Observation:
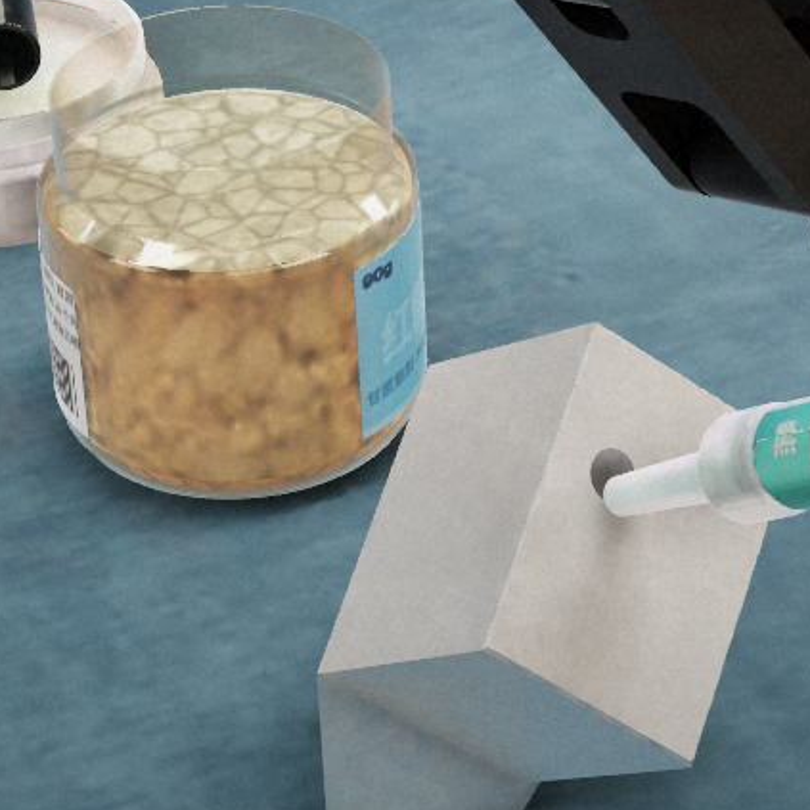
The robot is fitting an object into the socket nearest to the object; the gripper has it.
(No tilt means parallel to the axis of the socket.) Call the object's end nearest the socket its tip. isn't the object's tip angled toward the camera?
no
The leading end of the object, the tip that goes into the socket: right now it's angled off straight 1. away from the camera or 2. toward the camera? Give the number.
1
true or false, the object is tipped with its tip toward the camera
false
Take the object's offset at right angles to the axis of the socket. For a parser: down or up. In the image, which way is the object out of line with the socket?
down
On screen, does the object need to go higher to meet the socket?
Yes
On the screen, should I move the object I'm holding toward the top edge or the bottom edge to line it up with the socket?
top
